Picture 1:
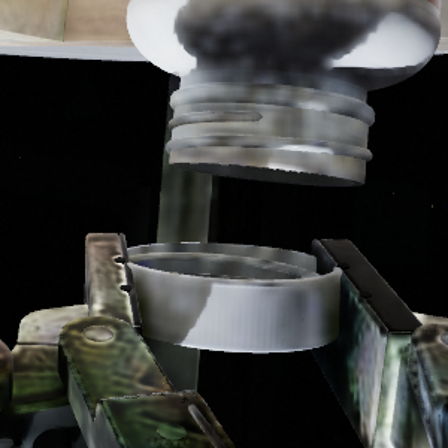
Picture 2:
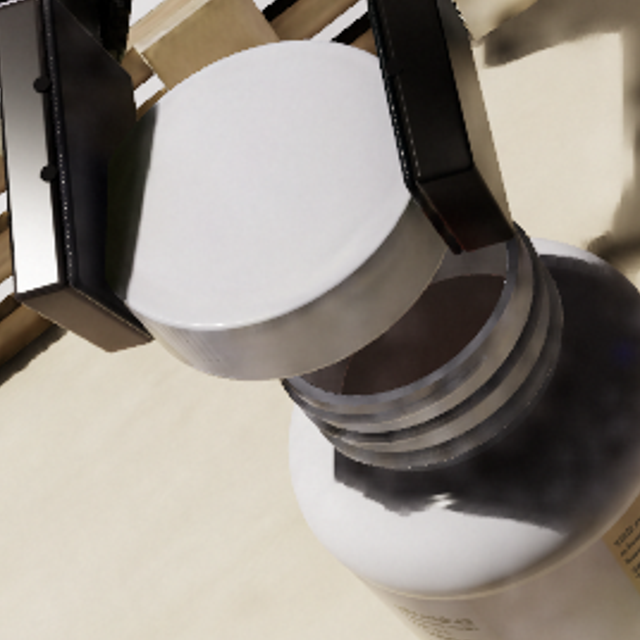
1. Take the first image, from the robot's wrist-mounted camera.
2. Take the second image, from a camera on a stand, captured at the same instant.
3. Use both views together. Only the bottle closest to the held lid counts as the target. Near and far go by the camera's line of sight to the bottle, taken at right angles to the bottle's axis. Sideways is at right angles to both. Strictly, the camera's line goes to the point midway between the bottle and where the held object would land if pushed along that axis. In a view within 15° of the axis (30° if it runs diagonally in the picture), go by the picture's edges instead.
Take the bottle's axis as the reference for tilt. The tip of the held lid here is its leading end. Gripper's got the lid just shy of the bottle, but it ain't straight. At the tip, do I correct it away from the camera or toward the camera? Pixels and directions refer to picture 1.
Away

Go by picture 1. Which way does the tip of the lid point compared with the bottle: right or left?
Left

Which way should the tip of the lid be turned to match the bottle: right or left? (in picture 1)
Right

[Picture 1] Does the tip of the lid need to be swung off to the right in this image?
Yes.

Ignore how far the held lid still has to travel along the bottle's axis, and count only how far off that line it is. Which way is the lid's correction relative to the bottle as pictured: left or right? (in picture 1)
Right

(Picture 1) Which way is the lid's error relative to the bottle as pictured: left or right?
Left
